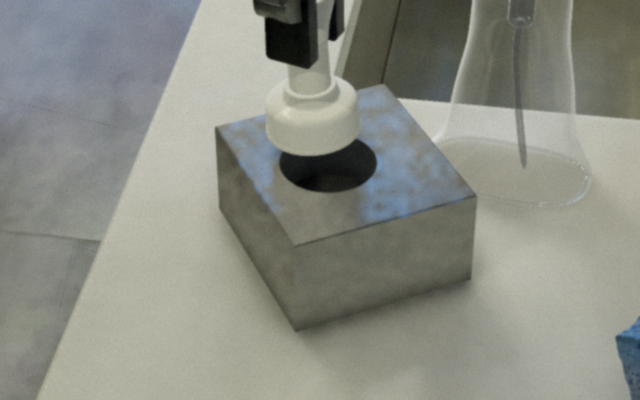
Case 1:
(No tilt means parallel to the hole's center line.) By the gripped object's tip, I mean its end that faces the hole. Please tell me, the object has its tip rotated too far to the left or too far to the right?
Too far to the right.
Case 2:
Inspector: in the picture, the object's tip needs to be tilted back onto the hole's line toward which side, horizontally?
Left
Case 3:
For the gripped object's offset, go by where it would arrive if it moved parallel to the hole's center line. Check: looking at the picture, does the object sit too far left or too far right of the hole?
Too far left
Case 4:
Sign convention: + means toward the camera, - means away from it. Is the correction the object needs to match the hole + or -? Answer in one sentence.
The correction is +.
